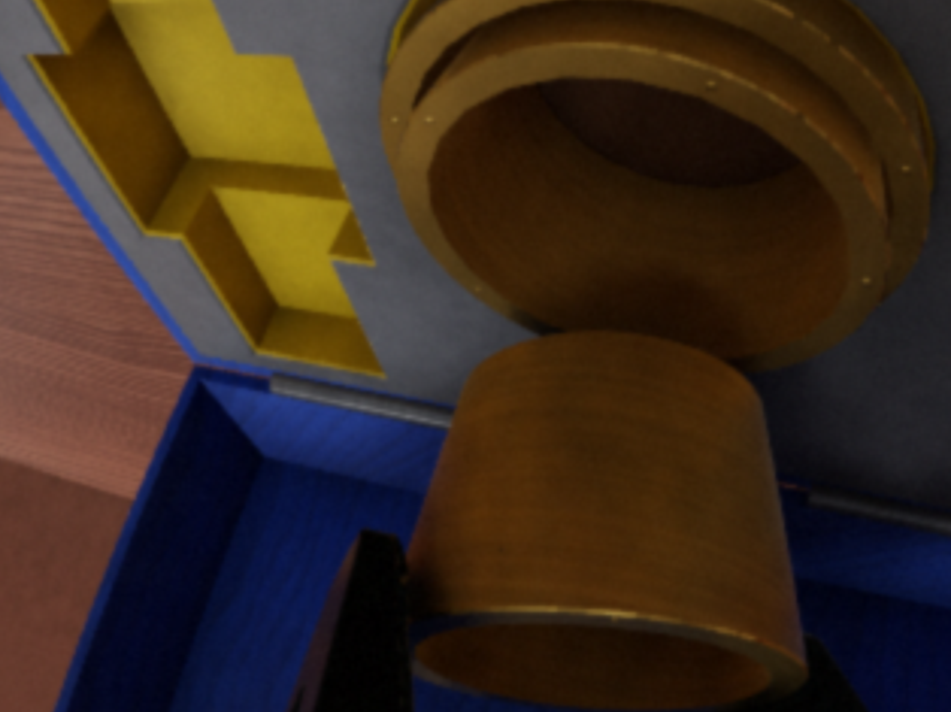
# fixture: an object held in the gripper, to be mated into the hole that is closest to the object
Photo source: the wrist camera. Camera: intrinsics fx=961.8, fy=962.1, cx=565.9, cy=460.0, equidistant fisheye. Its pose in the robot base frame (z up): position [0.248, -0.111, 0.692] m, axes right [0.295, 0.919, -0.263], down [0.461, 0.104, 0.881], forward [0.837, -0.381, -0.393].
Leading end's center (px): [612, 412]
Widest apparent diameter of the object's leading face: 303 px
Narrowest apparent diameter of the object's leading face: 148 px
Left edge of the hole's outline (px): [427, 185]
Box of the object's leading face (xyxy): [462, 327, 763, 476]
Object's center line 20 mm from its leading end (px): [599, 580]
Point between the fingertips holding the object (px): [586, 618]
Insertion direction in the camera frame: [0.26, -0.88, 0.39]
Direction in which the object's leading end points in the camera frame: [0.09, -0.90, 0.43]
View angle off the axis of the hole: 53°
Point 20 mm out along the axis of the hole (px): [583, 412]
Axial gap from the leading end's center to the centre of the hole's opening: 9.2 mm
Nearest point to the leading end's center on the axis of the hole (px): [611, 315]
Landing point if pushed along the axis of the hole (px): [631, 344]
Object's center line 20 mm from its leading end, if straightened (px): [565, 576]
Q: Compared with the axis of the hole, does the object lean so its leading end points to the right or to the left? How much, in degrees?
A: Left, 10°
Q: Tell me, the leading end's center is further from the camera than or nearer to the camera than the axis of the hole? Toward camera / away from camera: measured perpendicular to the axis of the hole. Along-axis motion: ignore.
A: Further
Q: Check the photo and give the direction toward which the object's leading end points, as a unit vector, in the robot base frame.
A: [-0.03, -0.18, -0.98]
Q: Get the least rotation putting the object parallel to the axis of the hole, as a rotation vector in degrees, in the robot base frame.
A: [10, -1, 0]
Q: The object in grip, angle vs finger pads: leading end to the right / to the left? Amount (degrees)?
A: 0°
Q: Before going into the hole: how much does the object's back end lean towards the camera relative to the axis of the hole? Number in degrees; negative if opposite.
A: 3
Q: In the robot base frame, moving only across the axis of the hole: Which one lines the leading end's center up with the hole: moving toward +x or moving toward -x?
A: -x
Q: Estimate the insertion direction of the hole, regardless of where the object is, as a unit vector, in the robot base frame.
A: [0.00, 0.00, -1.00]
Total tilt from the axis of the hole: 10°
